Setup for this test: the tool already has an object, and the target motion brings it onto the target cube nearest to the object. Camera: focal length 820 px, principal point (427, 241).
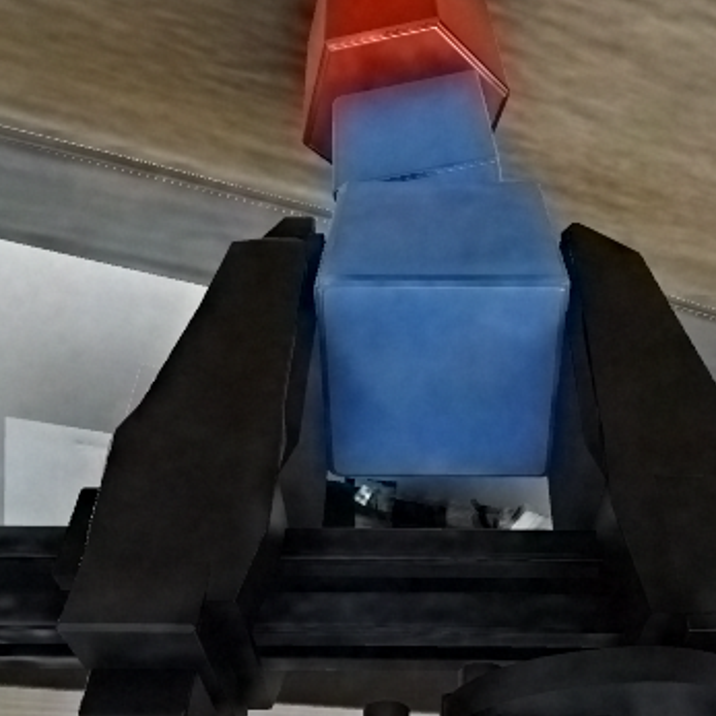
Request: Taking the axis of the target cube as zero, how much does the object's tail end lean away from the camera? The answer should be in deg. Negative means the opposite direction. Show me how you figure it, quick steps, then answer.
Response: If it were straight, the object would be seen about 44° from end-on
It's seen about 28° from end-on
Its tail end leans 44 - 28 = 16° nearer to the camera, so its leading end points further from the camera
So: -16
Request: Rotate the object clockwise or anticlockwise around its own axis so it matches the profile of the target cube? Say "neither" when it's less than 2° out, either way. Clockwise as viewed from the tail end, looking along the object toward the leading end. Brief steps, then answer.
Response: Across its leading end, its midline runs from (342, 270) to (534, 271)
Matched to the target cube, that would run from (344, 287) to (533, 255)
So it's rolled about 11° clockwise
So: Anticlockwise
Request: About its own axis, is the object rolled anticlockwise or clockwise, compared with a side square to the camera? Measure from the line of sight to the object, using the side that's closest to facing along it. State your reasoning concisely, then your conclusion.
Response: Across its leading end, its midline runs from (342, 270) to (534, 271)
Square to the camera, that would run from (342, 273) to (534, 269)
So it's rolled about 2° clockwise
So: Clockwise
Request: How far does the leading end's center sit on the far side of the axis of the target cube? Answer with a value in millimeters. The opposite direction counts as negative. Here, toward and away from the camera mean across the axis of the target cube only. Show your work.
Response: Leading end at (438, 271), target cube at (429, 240)
Gap along the axis ≈ 16.2 mm
Pushed straight on, it lands at (430, 204)
Its miss has a component of 36.3 px nearer to the camera
Scale that way ≈ 4.43 px/mm
Offset = 36.3 / 4.43 = 8.2 mm
So: -8.2
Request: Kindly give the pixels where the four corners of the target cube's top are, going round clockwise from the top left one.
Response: (328, 189), (499, 157), (519, 285), (370, 312)
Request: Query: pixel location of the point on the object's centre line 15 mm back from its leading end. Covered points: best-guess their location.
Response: (439, 323)
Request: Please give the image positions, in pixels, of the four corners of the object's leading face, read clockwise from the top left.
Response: (337, 180), (540, 181), (528, 352), (345, 351)
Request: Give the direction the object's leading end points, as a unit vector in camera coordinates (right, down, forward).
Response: [0.00, -0.44, 0.90]
